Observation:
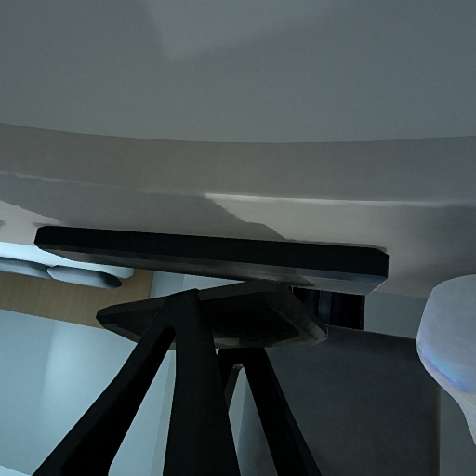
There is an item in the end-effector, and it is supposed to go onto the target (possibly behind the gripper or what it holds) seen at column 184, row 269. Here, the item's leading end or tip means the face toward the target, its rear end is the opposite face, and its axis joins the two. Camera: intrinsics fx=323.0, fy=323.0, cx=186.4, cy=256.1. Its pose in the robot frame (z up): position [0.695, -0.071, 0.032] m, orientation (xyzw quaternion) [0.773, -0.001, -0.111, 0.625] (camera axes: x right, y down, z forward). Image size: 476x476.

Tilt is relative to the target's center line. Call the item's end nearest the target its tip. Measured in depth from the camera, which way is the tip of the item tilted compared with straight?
Away from the camera
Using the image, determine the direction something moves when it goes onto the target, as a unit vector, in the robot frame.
[0.00, 0.00, -1.00]
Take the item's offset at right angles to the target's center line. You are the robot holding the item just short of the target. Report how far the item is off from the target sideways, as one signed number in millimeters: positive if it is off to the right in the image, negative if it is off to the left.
+9.1 mm
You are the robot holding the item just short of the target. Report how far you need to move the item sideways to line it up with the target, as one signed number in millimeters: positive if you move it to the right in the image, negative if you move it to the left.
-9.1 mm
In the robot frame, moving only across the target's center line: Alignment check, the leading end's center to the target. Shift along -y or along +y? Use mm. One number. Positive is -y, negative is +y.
-6.0
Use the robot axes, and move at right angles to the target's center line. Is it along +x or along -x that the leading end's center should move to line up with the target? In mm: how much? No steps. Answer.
-x, 8.3 mm
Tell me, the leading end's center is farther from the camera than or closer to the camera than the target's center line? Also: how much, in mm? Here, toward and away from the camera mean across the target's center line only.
Can't tell exactly from this view: probably between 5.0 mm closer and 7.0 mm farther. A closer look or another angle would help.
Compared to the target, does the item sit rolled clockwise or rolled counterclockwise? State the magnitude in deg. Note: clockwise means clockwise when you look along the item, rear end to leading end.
Counterclockwise, 23.1°
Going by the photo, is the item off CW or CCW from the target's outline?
It's off 23.1° CCW.
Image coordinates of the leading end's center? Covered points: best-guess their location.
x=199, y=313
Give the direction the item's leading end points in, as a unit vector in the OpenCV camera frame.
[0.19, -0.85, 0.50]
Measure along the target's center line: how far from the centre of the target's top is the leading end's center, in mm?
16.3 mm
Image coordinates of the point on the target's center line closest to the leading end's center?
x=177, y=308
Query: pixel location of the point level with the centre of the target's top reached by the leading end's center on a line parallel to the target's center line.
x=205, y=274
